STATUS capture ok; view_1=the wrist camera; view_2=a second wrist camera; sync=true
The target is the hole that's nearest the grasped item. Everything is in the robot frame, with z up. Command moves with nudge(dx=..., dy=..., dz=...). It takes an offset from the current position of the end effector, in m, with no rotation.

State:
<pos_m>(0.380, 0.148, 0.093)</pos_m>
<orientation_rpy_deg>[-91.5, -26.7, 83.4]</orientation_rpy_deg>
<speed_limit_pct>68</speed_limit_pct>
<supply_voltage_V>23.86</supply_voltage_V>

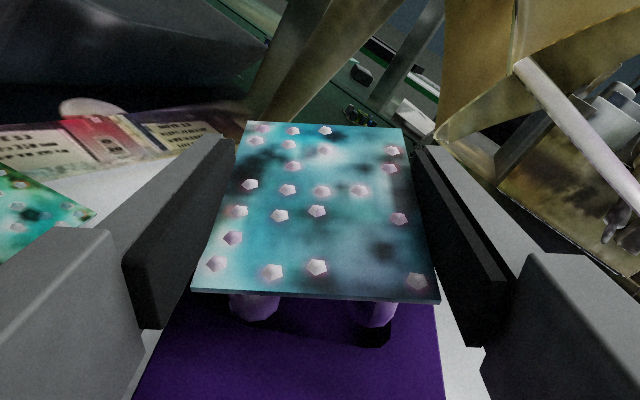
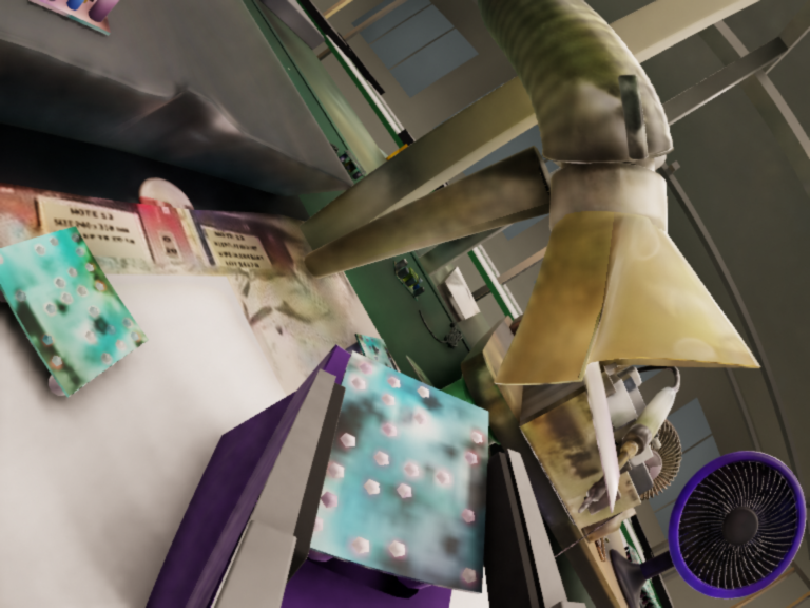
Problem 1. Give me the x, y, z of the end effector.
(0.380, 0.148, 0.093)

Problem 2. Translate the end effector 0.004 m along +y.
nudge(dx=0.000, dy=0.004, dz=0.000)
